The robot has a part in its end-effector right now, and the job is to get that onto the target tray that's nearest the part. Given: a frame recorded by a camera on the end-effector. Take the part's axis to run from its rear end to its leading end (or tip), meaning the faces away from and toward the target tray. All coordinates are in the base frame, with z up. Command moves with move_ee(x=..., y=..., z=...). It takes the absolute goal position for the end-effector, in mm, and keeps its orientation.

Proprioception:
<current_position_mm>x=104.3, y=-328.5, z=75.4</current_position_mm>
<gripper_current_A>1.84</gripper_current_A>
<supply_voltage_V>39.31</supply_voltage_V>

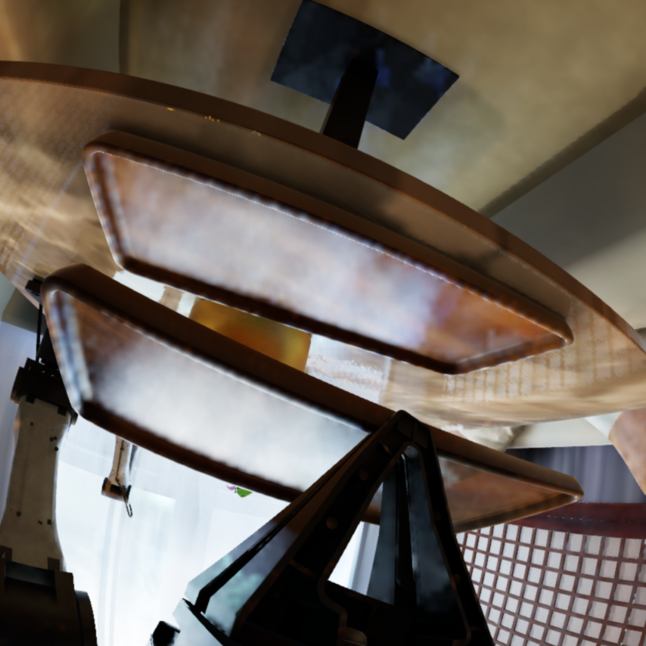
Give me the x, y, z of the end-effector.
x=104.3, y=-328.5, z=75.4
